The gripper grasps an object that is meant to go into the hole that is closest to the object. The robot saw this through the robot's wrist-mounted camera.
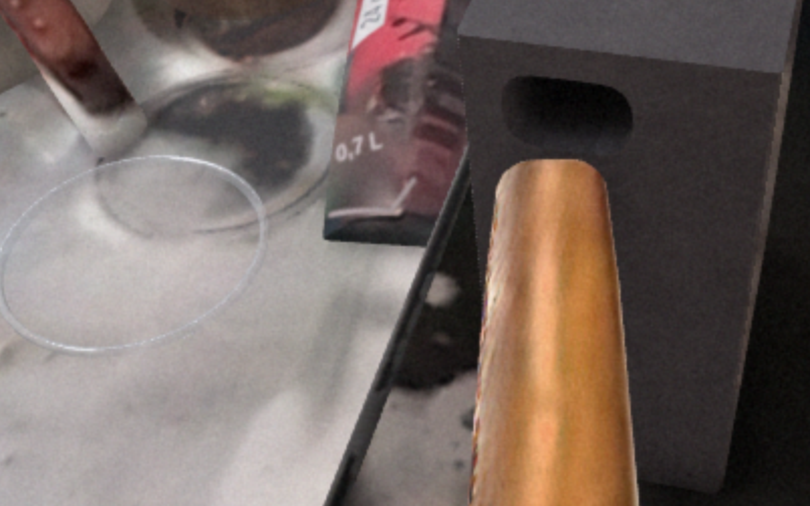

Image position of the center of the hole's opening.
[566, 116]
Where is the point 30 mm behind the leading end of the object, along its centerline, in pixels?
[553, 440]
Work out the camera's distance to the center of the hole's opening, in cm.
13.7 cm
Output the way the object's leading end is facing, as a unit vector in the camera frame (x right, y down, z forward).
[0.03, -0.77, 0.64]
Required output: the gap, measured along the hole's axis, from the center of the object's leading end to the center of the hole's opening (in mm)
14 mm
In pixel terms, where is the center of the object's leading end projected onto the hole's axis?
[535, 204]
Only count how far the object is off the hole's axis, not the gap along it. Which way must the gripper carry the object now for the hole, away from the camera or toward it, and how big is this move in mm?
Away from the camera, 3 mm.
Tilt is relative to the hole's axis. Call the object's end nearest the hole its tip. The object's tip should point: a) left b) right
b
